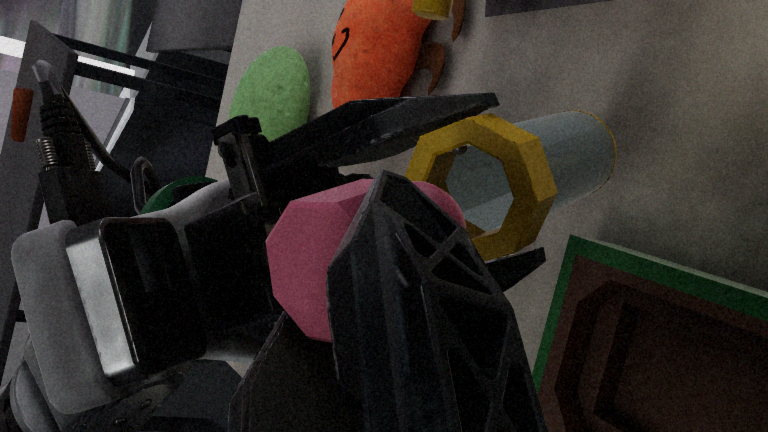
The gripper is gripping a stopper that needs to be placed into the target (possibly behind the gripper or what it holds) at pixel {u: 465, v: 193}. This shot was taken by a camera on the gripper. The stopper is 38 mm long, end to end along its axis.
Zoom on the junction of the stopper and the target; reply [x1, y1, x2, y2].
[270, 42, 660, 432]
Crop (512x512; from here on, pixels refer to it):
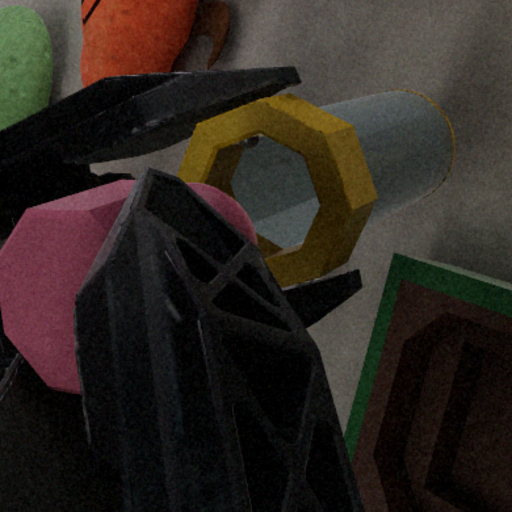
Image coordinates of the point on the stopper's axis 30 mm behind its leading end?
(99, 290)
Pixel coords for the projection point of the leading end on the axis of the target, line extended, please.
(191, 223)
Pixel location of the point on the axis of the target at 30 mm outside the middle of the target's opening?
(177, 229)
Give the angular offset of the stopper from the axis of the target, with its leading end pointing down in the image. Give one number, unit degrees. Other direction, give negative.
-1
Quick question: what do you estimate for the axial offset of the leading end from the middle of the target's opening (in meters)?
0.0253 m
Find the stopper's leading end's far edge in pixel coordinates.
(167, 258)
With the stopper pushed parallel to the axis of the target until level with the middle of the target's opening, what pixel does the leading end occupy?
(274, 215)
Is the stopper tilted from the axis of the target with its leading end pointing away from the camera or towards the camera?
towards
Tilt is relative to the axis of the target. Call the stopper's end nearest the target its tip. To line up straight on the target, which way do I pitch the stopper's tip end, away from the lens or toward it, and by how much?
Away from the lens, 5°
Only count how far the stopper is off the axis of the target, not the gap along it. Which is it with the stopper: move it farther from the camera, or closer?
Move it farther from the camera, 2.2 mm.
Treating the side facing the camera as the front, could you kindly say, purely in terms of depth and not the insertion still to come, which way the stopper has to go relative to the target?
Toward the back
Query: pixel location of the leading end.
(210, 242)
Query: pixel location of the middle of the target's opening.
(257, 199)
